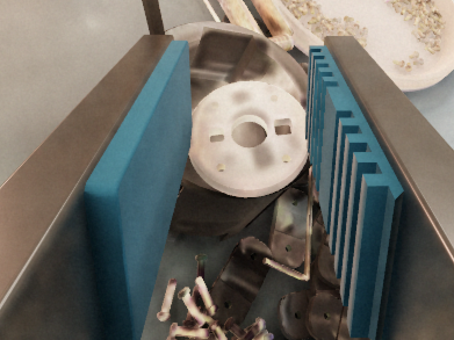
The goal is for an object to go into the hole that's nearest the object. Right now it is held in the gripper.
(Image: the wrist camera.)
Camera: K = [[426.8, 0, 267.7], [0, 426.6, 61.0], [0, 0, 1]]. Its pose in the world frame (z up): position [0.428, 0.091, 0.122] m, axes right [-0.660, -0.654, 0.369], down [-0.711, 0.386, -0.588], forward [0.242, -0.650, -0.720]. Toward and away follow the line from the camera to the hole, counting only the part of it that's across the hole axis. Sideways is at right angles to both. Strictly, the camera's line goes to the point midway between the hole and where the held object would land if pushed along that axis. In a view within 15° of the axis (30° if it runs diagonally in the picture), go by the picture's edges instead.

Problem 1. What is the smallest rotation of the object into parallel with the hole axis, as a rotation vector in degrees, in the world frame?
[15, -13, 0]

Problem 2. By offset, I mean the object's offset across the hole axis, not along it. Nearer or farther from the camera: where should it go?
farther

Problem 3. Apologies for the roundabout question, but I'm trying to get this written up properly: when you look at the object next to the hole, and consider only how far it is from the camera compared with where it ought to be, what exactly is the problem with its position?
It's too close to the camera

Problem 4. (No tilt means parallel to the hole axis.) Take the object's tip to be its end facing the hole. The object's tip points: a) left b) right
b

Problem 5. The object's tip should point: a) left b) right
a

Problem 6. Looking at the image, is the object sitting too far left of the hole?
No

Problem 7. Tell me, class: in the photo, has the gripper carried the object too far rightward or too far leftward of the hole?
It has carried it too far rightward.

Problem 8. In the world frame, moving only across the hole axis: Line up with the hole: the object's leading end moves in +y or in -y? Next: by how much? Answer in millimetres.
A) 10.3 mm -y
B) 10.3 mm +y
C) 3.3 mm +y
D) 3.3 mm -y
A

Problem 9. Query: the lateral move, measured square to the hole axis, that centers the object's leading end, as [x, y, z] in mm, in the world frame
[12.1, -10.3, 0.0]

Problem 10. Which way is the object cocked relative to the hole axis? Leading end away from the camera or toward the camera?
Away

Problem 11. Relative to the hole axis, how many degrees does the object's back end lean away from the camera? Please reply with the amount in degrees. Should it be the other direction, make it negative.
-10.0

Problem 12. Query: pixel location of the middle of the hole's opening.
[233, 97]

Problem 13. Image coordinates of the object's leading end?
[249, 137]

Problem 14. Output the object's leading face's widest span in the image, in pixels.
123 px

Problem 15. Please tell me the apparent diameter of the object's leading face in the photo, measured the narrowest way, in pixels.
110 px

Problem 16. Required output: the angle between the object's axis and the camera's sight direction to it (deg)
27.9°

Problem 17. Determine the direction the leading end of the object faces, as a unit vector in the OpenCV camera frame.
[-0.03, 0.62, 0.79]

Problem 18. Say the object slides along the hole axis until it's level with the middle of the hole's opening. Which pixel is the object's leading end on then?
[235, 156]
